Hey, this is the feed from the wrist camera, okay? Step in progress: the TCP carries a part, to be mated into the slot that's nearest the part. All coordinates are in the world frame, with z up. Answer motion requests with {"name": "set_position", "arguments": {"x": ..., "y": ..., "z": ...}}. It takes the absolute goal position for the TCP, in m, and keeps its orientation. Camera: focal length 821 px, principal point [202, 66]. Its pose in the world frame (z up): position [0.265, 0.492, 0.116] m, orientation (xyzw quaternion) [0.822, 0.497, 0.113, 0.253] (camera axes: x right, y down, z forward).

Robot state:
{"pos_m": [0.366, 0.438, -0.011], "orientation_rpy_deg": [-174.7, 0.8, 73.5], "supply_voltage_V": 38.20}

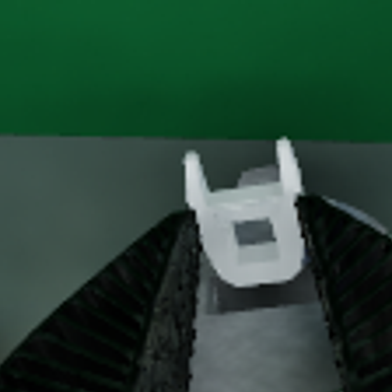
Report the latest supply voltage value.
38.20 V

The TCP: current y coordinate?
0.438
